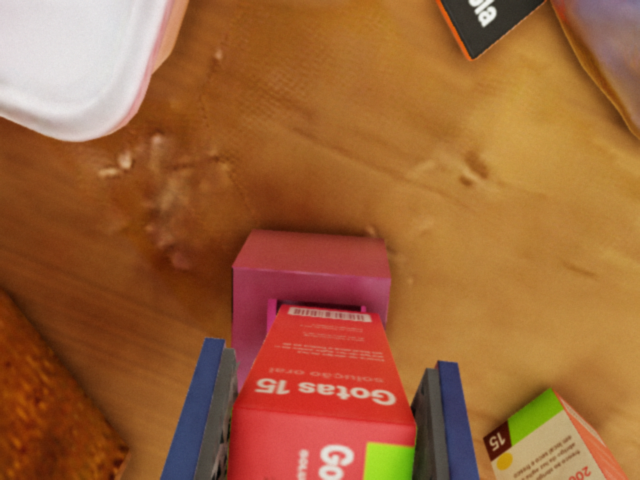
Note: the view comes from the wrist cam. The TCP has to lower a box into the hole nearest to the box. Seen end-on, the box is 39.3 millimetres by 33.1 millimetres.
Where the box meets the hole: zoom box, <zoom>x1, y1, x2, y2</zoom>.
<zoom>150, 180, 450, 480</zoom>
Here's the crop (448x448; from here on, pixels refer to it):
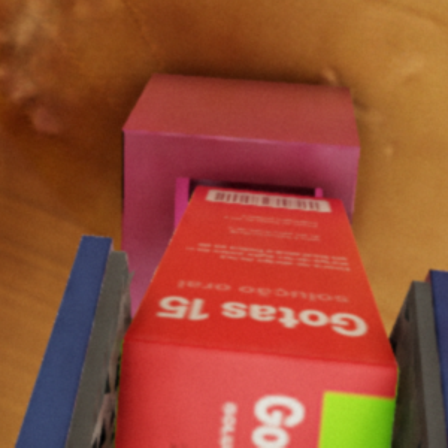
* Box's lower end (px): (261, 276)
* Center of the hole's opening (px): (244, 259)
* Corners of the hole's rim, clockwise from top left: (175, 177), (323, 188), (308, 336), (171, 325)
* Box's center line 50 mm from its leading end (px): (254, 373)
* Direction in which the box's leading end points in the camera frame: [0.03, -0.09, 1.00]
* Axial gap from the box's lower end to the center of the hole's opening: 7 mm
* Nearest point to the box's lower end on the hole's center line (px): (242, 276)
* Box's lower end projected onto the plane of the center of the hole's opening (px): (262, 259)

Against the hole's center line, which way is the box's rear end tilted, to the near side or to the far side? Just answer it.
Near side

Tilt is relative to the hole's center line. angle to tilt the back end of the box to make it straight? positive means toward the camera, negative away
-13.7°

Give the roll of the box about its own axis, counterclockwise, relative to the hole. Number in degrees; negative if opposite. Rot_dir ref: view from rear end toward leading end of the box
-1.3

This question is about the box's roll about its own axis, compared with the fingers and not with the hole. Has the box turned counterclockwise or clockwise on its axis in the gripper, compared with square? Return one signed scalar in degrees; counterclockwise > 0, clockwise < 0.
0.7
